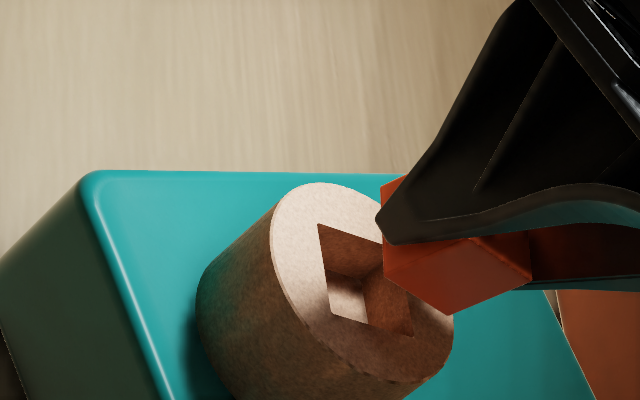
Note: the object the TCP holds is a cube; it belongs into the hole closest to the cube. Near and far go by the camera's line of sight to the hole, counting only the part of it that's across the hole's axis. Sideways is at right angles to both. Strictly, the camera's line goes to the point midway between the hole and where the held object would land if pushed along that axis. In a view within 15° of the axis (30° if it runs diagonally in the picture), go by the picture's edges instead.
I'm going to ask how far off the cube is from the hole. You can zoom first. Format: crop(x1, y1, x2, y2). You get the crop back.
crop(280, 130, 510, 360)
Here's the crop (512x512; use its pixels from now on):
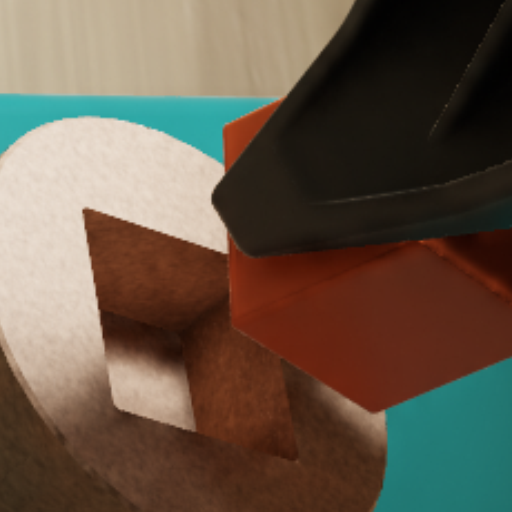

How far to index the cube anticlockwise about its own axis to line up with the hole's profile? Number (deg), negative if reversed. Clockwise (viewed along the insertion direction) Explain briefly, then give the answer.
Across its leading end, its midline runs from (290, 171) to (301, 374)
Matched to the hole, that would run from (286, 169) to (305, 376)
So it's rolled about 3° clockwise
=> +3

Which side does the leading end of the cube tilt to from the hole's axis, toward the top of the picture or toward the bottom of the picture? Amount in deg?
13° up

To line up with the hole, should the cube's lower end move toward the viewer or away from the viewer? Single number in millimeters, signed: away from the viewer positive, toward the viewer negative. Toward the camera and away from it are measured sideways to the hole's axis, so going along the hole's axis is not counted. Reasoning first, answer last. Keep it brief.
Leading end at (295, 271), hole at (190, 334)
Gap along the axis ≈ 15.5 mm
Pushed straight in, it lands at (219, 333)
Its miss has a component of 22.8 px away from the viewer
Scale that way ≈ 4.73 px/mm
Offset = 22.8 / 4.73 = 4.8 mm
=> -4.8

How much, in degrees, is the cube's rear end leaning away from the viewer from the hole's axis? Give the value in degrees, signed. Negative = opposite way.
+5

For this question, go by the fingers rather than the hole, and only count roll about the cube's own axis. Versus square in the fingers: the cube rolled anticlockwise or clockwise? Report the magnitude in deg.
0°

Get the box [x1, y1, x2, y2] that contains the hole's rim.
[81, 205, 300, 463]

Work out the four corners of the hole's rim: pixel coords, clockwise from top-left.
(81, 205), (262, 265), (300, 463), (114, 407)

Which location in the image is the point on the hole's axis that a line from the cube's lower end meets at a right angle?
(267, 271)

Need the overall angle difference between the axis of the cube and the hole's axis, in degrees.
14
